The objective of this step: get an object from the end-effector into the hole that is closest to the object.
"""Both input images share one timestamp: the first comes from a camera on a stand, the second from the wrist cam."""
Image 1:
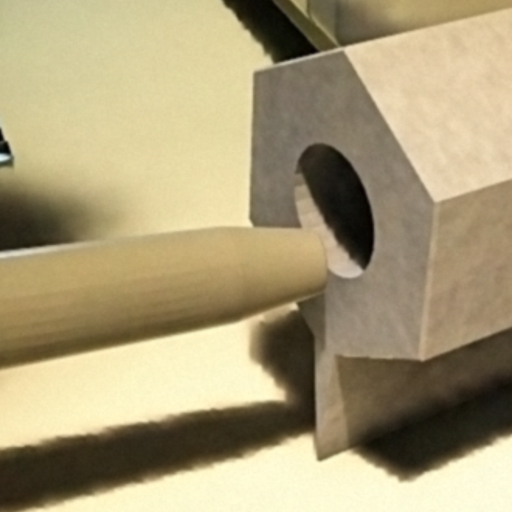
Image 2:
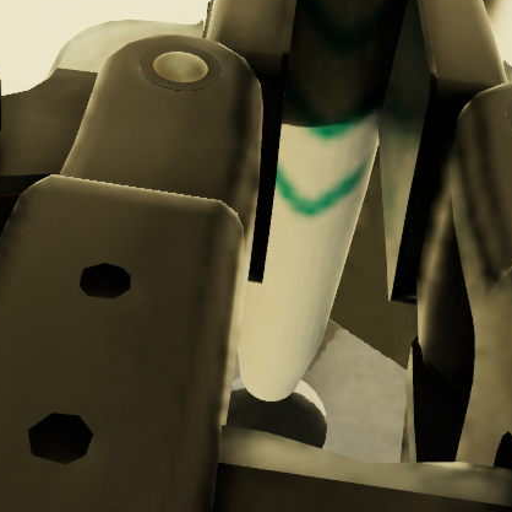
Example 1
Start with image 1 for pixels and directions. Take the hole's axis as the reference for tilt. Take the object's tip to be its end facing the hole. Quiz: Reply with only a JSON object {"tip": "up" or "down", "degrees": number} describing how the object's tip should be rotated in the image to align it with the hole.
{"tip": "up", "degrees": 8}
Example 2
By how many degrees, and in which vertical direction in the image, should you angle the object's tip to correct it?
8° up
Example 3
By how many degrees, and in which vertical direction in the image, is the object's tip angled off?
8° down
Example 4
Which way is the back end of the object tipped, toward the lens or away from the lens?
Away from the lens
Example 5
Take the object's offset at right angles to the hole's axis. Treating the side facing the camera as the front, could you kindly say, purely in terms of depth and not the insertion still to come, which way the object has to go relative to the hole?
Toward the front
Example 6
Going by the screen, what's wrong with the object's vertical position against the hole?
It's low
